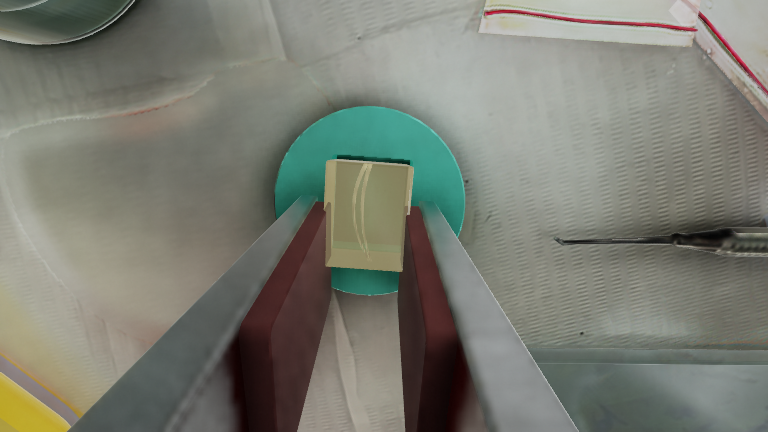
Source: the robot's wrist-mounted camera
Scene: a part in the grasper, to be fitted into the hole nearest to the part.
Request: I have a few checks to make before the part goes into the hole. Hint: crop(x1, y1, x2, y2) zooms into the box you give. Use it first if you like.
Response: crop(280, 110, 450, 280)
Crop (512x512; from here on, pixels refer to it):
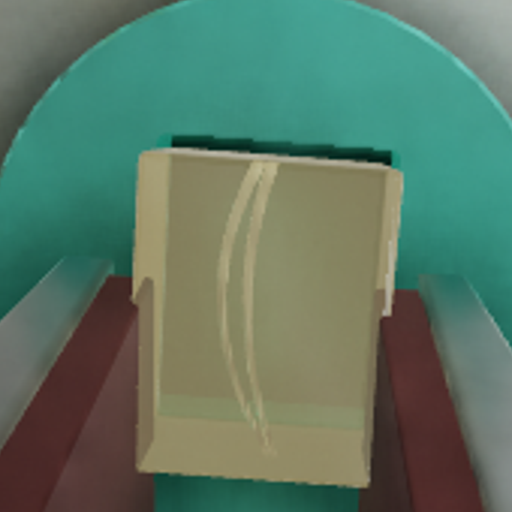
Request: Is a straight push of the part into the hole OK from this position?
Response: Yes. It's lined up and straight, so slide it straight in.
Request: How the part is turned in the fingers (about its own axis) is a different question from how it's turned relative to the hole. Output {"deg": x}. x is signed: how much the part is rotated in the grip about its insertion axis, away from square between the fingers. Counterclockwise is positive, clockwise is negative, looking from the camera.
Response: {"deg": -2}
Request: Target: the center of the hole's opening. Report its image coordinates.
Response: (269, 289)
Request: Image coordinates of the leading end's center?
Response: (269, 292)
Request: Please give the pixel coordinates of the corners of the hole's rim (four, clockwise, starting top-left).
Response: (157, 132), (401, 151), (375, 437), (144, 421)
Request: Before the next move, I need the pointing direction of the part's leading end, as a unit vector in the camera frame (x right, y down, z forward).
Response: [0.00, -0.17, 0.98]
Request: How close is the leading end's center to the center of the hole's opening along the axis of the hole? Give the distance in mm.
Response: Can't tell exactly when looking along the axis: about 0 to 10 mm. A look from the side would help.
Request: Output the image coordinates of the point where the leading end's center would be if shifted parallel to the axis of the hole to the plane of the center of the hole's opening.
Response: (270, 286)
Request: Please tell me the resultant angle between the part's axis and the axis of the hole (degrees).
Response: 1 degree
